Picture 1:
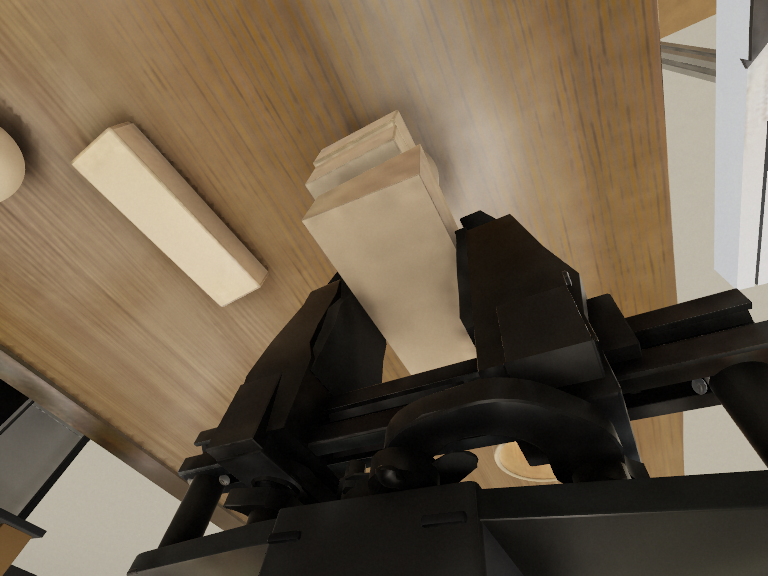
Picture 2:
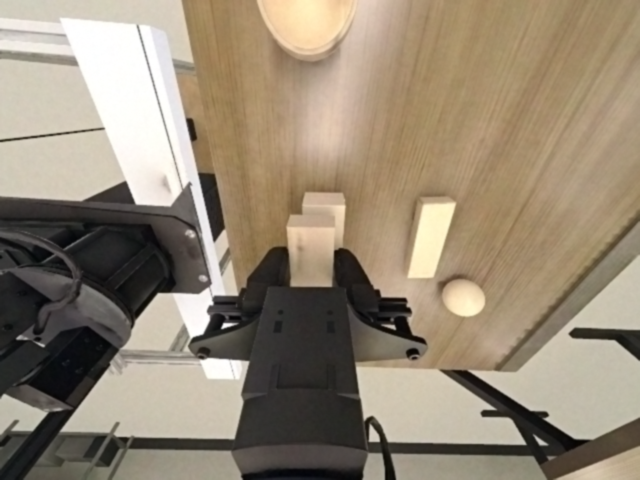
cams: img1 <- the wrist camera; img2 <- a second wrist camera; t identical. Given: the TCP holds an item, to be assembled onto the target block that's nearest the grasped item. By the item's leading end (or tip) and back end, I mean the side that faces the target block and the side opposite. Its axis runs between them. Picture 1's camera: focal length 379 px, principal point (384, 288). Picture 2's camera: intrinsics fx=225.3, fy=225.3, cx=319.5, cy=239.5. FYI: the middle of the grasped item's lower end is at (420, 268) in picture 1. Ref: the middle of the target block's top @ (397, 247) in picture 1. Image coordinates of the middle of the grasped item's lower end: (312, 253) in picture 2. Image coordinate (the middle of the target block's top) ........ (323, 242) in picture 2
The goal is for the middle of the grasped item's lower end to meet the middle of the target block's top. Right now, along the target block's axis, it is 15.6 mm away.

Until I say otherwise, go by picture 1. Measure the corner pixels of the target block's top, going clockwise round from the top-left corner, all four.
(302, 184), (393, 134), (479, 301), (400, 328)

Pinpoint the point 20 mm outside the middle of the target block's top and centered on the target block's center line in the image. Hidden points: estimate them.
(391, 284)

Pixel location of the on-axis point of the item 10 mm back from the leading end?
(418, 289)

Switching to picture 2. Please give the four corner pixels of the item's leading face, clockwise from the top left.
(289, 214), (335, 215), (330, 285), (293, 284)

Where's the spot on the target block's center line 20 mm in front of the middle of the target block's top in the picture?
(323, 259)

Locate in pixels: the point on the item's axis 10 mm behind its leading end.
(311, 262)

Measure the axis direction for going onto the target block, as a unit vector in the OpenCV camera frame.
[0.00, -0.55, 0.83]

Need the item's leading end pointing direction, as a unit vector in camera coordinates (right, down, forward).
[0.00, -0.56, 0.83]

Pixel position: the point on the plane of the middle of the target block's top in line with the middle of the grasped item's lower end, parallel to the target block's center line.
(312, 241)

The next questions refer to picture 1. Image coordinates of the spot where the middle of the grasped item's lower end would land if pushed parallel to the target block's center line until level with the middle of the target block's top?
(421, 240)

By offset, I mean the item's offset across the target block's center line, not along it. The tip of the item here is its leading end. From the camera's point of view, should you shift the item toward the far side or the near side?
The far side

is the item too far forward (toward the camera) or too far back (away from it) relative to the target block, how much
too far forward, 3.3 mm

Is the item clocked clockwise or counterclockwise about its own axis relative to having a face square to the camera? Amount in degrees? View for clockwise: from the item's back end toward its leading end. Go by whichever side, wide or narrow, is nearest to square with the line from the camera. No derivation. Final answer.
counterclockwise, 28°

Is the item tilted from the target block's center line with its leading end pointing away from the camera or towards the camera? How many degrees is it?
away, 1°

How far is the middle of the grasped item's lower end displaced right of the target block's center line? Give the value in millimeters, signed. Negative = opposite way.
+7.4

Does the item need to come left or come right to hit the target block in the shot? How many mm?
Left, 7.4 mm
